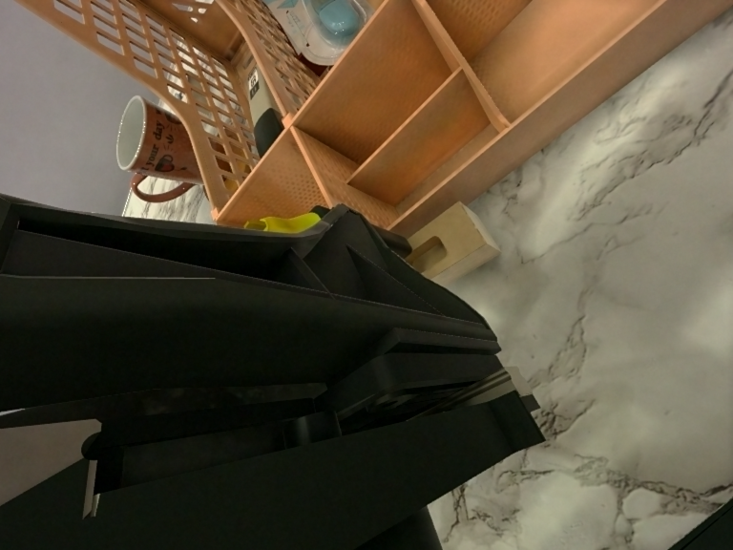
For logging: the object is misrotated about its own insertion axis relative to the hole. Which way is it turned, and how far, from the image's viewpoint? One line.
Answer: counterclockwise 5 degrees

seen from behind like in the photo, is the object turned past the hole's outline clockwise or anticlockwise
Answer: anticlockwise

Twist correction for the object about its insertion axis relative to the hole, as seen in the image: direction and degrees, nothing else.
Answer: clockwise 5°

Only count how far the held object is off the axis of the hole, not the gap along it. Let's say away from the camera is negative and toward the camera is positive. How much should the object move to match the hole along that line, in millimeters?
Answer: +17.4 mm
